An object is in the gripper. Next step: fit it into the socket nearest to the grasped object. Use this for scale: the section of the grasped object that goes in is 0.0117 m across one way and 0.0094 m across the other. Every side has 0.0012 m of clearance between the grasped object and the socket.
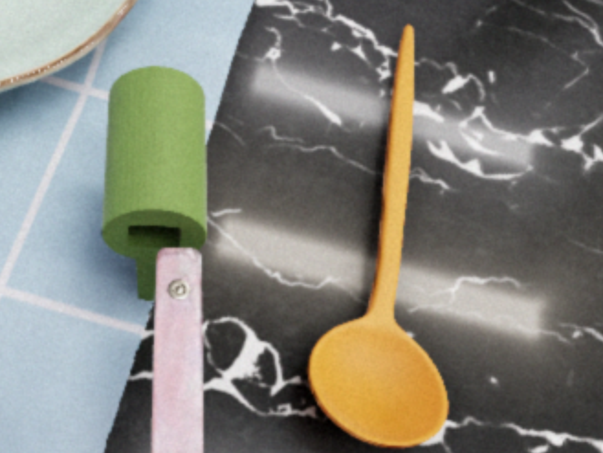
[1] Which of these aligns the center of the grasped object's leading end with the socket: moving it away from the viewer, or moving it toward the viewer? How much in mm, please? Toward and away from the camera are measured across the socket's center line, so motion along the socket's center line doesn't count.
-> 3.6 mm away
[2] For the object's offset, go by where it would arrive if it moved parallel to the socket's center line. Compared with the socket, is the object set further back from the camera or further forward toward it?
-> Further forward
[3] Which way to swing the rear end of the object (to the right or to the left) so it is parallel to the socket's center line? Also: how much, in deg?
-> 0 degrees
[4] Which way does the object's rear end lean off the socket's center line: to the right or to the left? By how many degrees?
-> 0 degrees
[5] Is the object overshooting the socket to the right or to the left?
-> right
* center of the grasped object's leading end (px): x=178, y=254
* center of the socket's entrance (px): x=154, y=237
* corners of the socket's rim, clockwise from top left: x=128, y=224, x=182, y=227, x=179, y=248, x=127, y=246
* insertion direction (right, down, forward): [0.00, -0.91, 0.41]
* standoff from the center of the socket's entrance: 7.0 mm
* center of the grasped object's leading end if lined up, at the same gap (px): x=154, y=260
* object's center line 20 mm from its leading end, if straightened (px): x=178, y=325
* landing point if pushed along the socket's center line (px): x=178, y=230
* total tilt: 0 degrees
